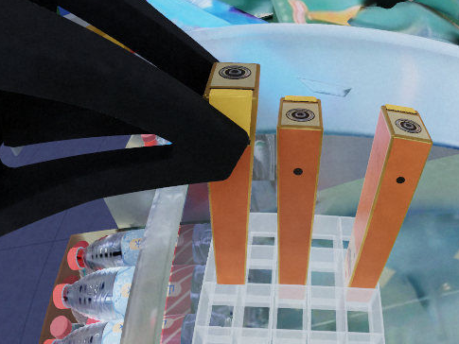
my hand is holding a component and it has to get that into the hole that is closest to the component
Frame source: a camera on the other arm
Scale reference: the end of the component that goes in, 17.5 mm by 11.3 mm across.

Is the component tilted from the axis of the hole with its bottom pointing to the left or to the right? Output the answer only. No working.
Left
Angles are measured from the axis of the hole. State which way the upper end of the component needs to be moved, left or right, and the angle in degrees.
Left, 5.3 degrees
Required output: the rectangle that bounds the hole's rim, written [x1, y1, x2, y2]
[204, 245, 242, 282]
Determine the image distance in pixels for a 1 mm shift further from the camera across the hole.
1.9
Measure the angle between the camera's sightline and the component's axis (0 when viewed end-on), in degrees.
31.4
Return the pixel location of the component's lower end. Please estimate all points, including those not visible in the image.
(232, 266)
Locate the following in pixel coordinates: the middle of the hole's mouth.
(223, 263)
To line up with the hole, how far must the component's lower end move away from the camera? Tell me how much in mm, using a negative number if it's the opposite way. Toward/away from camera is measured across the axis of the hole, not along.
+4
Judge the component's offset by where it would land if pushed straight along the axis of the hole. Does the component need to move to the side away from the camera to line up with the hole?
Yes
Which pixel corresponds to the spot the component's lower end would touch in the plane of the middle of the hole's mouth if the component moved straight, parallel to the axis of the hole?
(232, 268)
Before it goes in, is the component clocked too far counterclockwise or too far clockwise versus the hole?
counterclockwise
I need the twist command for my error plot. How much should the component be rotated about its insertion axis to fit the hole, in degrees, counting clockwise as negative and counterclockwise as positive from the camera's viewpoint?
-3.9°
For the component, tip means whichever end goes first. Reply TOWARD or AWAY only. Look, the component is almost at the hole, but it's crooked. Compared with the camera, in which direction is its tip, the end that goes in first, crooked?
AWAY
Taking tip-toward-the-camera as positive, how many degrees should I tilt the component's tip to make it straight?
5.9 degrees
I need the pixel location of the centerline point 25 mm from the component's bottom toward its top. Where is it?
(231, 227)
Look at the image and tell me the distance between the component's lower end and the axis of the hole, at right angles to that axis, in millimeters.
5
